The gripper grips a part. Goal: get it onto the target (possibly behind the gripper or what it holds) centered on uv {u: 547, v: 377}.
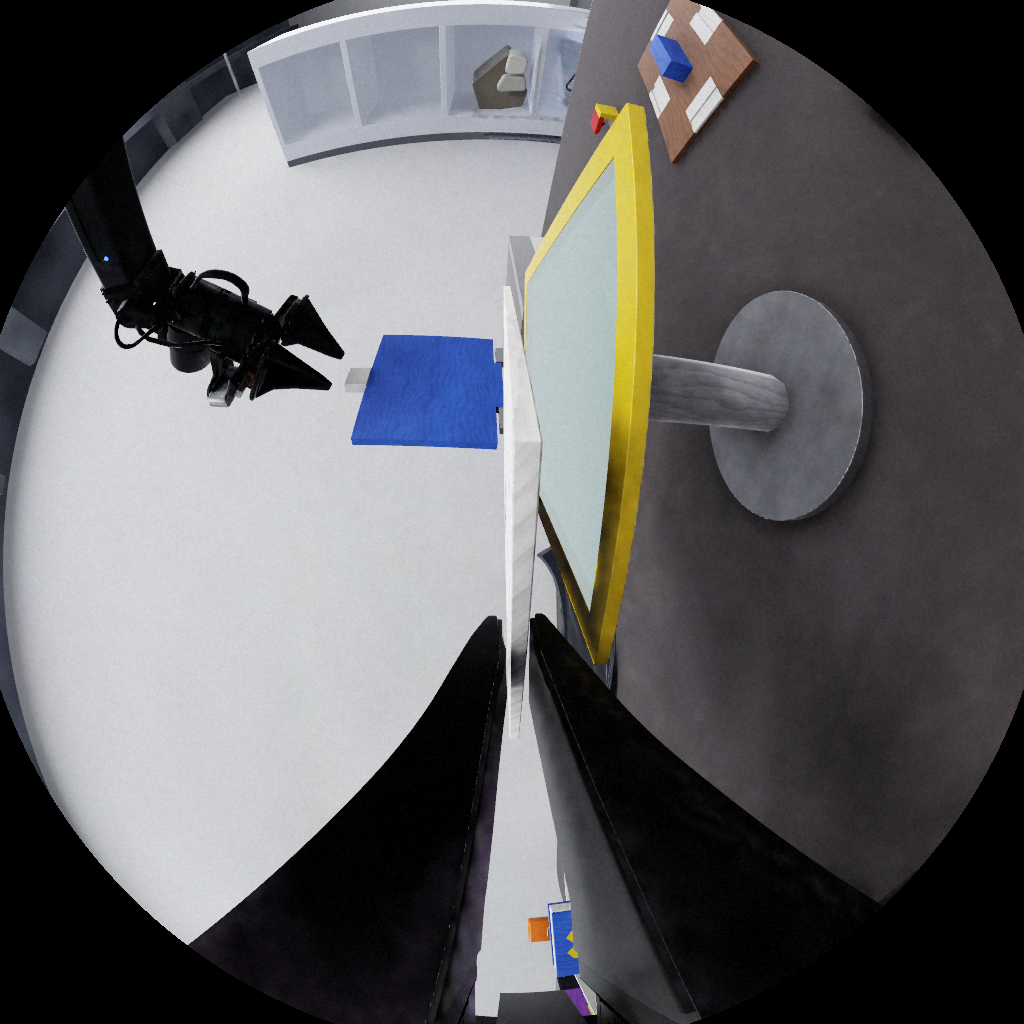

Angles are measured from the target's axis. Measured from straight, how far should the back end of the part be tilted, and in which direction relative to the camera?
3.3°, toward the camera

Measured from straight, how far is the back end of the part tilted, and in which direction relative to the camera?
3.3°, away from the camera

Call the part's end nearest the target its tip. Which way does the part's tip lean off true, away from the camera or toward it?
Toward

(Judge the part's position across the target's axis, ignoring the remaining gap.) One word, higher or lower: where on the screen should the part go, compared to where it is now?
higher

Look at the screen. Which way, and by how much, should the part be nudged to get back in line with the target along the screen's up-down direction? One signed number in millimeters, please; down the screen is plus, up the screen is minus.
-31.7 mm

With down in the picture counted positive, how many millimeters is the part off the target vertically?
31.7 mm
